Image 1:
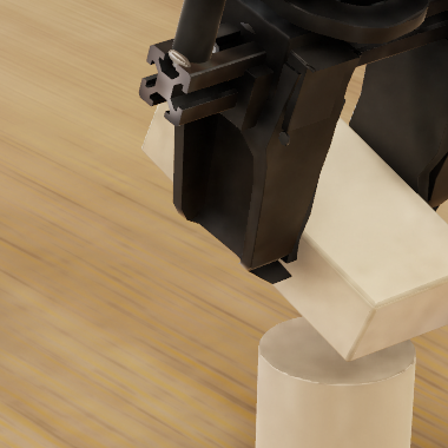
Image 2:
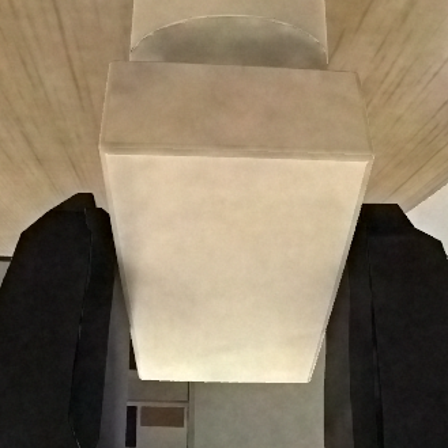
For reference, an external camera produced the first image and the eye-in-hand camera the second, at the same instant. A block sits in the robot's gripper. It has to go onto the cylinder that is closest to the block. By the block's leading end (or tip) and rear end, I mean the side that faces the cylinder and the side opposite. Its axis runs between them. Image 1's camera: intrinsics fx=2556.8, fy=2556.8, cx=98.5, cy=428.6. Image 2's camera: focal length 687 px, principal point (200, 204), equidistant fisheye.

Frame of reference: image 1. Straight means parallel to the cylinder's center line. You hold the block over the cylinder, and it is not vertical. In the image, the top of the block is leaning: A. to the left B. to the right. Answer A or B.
B
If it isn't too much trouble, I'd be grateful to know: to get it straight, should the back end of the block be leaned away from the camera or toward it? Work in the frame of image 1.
Away
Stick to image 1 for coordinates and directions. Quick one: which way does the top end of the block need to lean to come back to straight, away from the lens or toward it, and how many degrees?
Away from the lens, 16°
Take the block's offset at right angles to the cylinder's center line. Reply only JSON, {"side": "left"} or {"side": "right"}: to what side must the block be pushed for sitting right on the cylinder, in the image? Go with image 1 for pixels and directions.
{"side": "right"}
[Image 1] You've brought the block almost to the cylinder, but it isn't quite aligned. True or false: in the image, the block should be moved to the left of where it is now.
False
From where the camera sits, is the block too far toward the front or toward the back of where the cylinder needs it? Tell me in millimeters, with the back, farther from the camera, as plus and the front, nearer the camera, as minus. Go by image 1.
+6.6 mm
